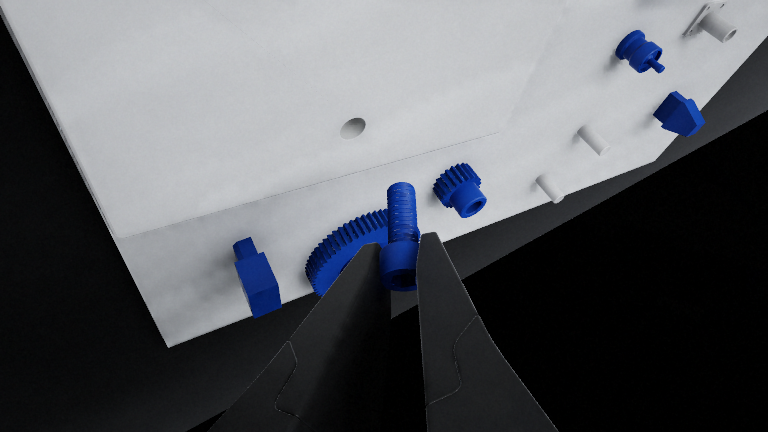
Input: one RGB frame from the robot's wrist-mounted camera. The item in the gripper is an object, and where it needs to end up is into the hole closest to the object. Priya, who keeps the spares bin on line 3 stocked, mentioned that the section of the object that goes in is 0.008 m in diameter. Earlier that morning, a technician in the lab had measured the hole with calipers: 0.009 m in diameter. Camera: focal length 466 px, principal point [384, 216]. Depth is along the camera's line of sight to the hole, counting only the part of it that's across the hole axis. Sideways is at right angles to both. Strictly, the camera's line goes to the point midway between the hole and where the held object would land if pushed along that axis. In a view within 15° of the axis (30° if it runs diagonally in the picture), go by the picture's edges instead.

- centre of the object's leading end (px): [401, 191]
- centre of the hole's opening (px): [353, 129]
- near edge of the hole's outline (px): [347, 121]
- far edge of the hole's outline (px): [357, 136]
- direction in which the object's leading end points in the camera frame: [-0.01, -0.82, 0.58]
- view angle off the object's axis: 51.8°
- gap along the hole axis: 31.6 mm
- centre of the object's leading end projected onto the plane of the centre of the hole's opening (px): [351, 118]
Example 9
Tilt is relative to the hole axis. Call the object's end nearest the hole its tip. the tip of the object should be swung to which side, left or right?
left
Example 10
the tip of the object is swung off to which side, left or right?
right
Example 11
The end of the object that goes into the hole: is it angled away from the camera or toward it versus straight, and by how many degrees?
Away from the camera, 13.2°
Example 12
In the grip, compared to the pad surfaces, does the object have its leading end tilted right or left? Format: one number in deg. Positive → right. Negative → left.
-0.3
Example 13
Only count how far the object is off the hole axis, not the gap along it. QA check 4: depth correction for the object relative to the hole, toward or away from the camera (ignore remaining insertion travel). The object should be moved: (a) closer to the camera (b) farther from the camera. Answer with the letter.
b
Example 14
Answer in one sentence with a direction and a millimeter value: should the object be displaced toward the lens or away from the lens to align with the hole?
It should be displaced 4.7 mm away from the lens.
